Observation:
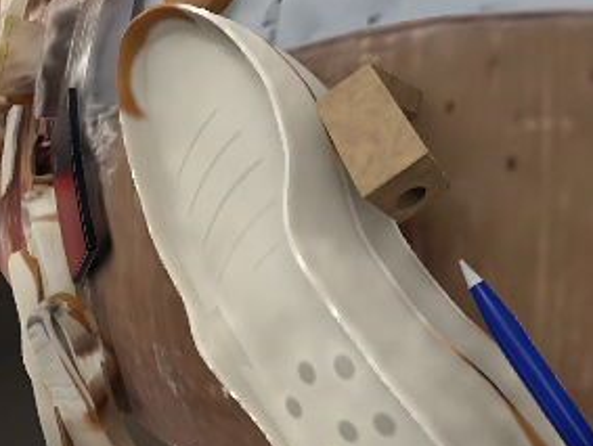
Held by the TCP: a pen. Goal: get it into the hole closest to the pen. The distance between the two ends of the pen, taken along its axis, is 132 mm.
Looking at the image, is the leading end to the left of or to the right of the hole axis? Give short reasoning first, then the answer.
Leading end at (460, 260), hole at (410, 198)
Gap along the axis ≈ 22.6 mm
Pushed straight in, it lands at (419, 196)
Its miss has a component of 8.7 px to the right
Scale that way ≈ 3.52 px/mm
Offset = 8.7 / 3.52 = 2.5 mm
=> Right
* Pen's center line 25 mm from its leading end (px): (512, 339)
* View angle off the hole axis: 64 degrees
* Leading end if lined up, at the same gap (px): (451, 264)
